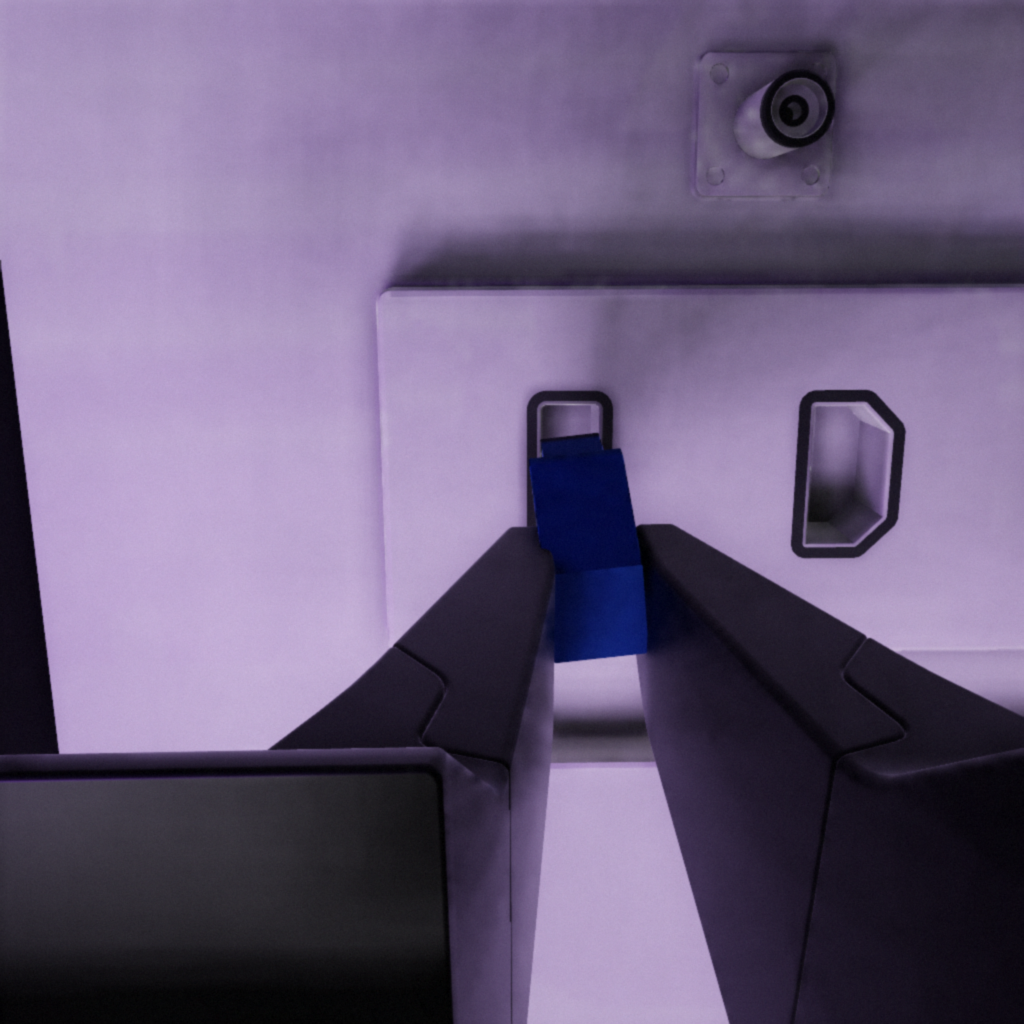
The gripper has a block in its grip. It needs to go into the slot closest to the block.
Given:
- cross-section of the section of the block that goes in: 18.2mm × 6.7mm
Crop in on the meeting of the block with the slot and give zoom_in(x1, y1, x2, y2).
zoom_in(410, 360, 730, 680)
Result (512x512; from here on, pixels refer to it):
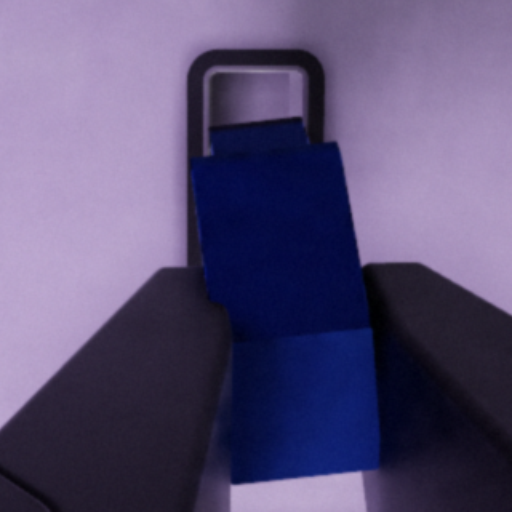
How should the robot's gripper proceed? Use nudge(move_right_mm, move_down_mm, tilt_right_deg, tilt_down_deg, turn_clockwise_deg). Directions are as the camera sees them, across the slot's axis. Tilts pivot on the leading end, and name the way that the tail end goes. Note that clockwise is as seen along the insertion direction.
nudge(0.3, -0.4, 0, -10, 7)
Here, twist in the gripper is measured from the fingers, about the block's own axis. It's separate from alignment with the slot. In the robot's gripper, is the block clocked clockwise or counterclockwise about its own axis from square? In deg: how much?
Counterclockwise, 6.2°
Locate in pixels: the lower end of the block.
(266, 238)
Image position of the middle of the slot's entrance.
(255, 189)
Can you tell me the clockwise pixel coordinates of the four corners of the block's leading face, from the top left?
(208, 126), (301, 116), (321, 342), (233, 352)
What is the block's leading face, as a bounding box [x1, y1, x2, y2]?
[208, 116, 321, 352]
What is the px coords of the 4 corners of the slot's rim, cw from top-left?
(209, 71), (302, 71), (299, 303), (208, 304)
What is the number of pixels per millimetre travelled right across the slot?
12.1
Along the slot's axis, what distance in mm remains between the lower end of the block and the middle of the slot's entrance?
Can't tell exactly from nearly end-on: roughly 9 to 24 mm. A side view would settle it.
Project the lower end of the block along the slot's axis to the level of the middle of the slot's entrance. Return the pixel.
(251, 194)
